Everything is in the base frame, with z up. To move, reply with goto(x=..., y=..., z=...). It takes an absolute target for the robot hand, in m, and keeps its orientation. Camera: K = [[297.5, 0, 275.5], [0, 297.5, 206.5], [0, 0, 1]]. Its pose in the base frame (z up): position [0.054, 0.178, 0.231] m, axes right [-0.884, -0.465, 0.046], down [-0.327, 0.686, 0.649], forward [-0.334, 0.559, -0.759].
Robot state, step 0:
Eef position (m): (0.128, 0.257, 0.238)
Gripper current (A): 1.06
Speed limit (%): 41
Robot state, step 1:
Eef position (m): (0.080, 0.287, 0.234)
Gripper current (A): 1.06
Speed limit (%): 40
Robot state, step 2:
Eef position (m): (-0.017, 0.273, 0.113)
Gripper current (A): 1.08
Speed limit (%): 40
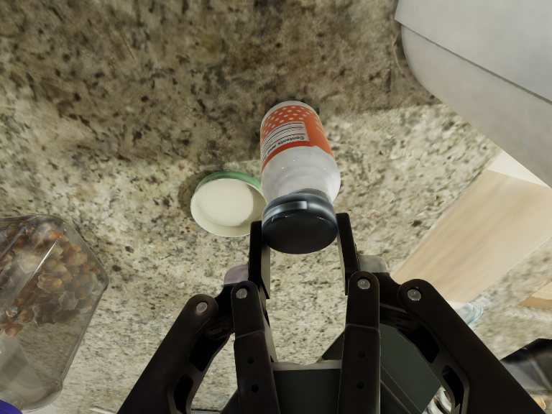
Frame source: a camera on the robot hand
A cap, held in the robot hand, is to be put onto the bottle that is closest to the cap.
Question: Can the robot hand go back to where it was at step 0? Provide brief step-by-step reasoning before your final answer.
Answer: Now at (-0.017, 0.273, 0.113)
Move by (0.145, -0.016, 0.125)
x: -0.017 + 0.145 = 0.128
y: 0.273 - 0.016 = 0.257
z: 0.113 + 0.125 = 0.238
So: goto(x=0.128, y=0.257, z=0.238)
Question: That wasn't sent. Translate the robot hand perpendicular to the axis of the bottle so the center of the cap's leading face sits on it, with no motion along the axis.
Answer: goto(x=-0.022, y=0.272, z=0.113)
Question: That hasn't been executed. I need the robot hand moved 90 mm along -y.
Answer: goto(x=-0.017, y=0.183, z=0.113)
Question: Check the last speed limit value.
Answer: 40%
